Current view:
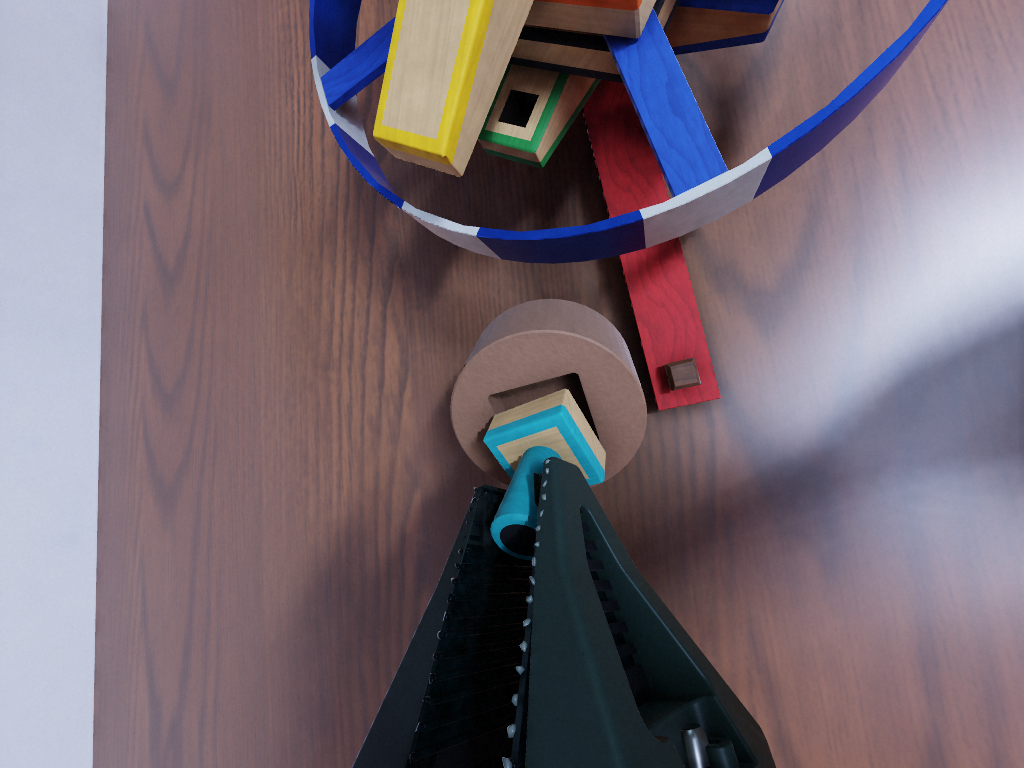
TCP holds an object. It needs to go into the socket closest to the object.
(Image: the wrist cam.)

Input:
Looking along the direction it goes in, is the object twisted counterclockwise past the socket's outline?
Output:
Yes.

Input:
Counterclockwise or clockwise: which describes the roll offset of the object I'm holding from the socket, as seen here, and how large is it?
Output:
Counterclockwise, 10.6°.

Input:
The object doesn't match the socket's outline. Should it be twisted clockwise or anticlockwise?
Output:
clockwise

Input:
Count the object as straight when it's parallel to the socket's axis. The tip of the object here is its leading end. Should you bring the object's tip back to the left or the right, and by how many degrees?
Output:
The left, 6.5°

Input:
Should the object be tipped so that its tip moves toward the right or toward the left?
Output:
Its tip should move toward the left.

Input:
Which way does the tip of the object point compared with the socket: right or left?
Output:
Right

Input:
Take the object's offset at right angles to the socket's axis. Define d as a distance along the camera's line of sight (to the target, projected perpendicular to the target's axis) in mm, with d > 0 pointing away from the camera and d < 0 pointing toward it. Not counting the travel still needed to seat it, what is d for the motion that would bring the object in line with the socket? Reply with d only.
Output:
-0.9

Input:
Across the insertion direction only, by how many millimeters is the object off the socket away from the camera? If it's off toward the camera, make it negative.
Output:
+0.9 mm

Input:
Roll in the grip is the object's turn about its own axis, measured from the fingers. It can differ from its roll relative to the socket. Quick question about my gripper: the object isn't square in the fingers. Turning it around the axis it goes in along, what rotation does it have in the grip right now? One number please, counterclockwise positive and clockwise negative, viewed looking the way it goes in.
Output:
-6.3°

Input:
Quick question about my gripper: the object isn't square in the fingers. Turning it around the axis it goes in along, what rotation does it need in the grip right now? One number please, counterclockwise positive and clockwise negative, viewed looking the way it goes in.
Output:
6.3°

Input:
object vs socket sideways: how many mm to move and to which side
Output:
1.9 mm, left

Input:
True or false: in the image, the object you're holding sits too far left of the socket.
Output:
False

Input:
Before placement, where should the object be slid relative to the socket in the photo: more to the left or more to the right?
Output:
It should be slid more to the left.

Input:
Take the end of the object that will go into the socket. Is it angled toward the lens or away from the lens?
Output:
Toward the lens

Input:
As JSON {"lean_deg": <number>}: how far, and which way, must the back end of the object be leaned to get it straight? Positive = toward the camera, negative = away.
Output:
{"lean_deg": 3.6}
